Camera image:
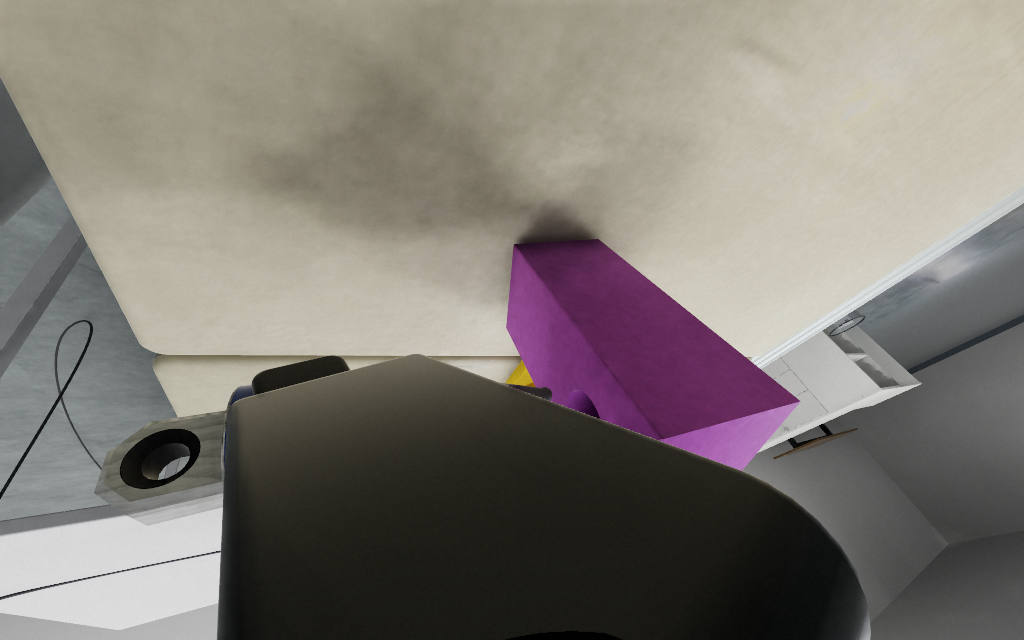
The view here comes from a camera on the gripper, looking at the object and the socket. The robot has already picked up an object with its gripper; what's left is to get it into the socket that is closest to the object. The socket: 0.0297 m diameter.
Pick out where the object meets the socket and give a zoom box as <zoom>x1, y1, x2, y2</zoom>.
<zoom>430, 270, 720, 560</zoom>
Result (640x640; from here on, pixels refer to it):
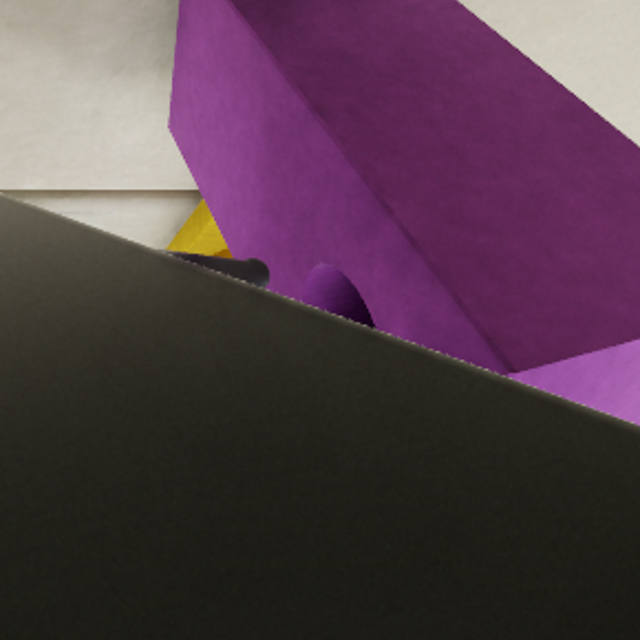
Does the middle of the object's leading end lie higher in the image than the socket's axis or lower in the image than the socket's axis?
Higher
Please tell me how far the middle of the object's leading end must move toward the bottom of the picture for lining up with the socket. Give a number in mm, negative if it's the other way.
15
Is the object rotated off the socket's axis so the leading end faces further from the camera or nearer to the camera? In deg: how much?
Further, 9 degrees
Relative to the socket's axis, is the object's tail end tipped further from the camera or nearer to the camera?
Nearer
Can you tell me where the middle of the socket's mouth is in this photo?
[340, 347]
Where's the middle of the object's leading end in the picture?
[267, 272]
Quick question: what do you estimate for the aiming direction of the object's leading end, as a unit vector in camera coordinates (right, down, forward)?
[0.90, -0.07, 0.44]
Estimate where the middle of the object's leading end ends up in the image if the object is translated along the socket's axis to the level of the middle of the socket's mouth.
[324, 260]
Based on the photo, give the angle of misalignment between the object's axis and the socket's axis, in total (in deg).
9 degrees
